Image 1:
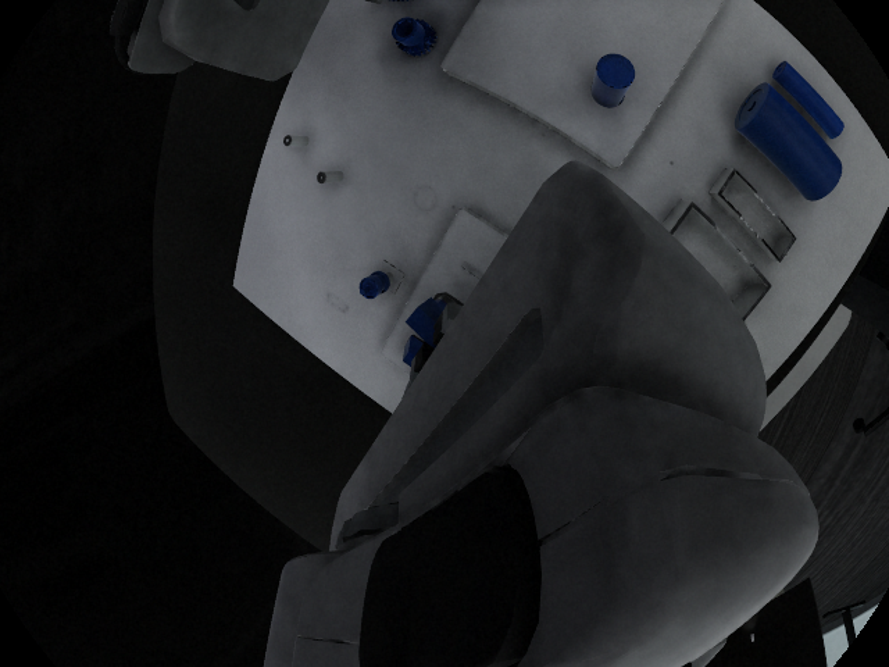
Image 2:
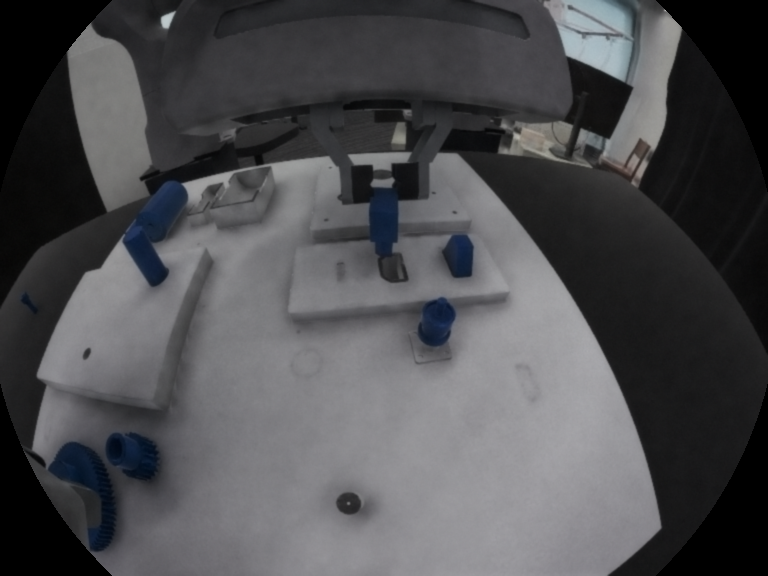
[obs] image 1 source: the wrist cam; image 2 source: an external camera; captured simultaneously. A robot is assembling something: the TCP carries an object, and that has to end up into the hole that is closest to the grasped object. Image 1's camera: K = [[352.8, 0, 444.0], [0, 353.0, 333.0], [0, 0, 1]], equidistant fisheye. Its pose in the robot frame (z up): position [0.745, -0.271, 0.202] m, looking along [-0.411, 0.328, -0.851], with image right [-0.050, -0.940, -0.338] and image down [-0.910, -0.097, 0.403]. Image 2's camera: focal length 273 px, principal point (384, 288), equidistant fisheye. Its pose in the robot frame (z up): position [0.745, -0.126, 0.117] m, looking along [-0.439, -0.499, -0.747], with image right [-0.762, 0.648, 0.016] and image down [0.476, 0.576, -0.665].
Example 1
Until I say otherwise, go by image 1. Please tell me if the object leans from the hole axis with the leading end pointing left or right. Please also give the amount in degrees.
Right, 2°

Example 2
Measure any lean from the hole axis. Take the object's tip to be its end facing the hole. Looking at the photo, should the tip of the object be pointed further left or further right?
It should be pointed further left.

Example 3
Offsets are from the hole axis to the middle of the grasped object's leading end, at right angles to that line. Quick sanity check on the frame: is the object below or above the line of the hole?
Above

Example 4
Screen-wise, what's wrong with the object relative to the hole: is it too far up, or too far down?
It's too far up on the screen.
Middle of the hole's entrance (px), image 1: (450, 307)
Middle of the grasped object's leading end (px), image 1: (446, 311)
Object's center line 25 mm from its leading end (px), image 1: (428, 328)
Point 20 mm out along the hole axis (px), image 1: (438, 320)
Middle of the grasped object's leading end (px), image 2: (383, 245)
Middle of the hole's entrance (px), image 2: (392, 266)
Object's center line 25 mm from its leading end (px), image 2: (385, 203)
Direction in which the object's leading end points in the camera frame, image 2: [-0.03, 0.64, 0.77]
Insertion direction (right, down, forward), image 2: [-0.02, 0.66, 0.75]
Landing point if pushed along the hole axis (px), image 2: (383, 266)
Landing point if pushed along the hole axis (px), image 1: (455, 302)
